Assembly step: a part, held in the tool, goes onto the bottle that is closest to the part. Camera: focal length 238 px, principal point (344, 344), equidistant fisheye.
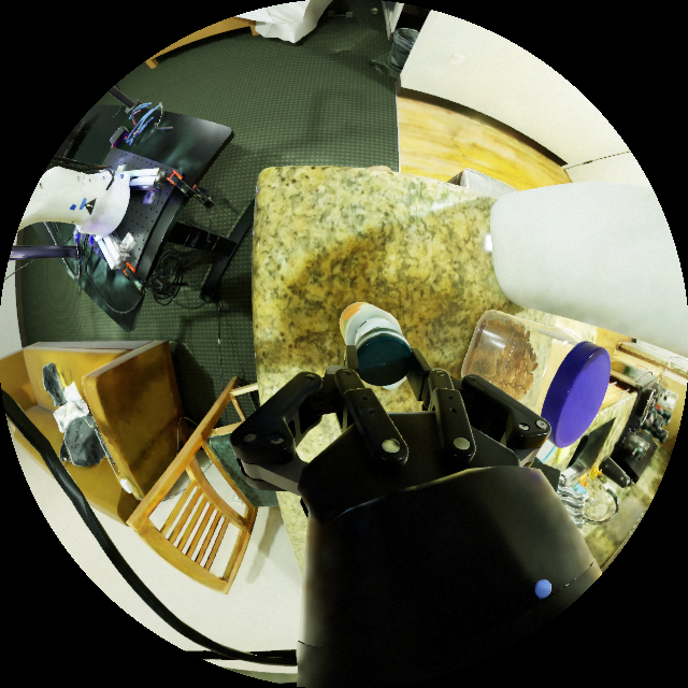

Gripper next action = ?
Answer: Swing the part's tail end 5° to the right and 15° toward the top of the picture, pivoting on its leading end. Move the part 4 mm to the right and 1 mm toward the top of the picture. Then slide it straight on.
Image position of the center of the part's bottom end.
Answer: (381, 352)
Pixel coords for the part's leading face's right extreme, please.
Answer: (408, 353)
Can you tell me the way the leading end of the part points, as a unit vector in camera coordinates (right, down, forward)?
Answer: [0.01, -0.50, 0.87]
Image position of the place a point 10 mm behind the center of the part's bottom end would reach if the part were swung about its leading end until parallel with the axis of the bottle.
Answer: (384, 357)
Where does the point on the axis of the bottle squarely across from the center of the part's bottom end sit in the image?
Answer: (386, 351)
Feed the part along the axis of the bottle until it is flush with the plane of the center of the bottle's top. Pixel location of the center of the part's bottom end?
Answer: (376, 346)
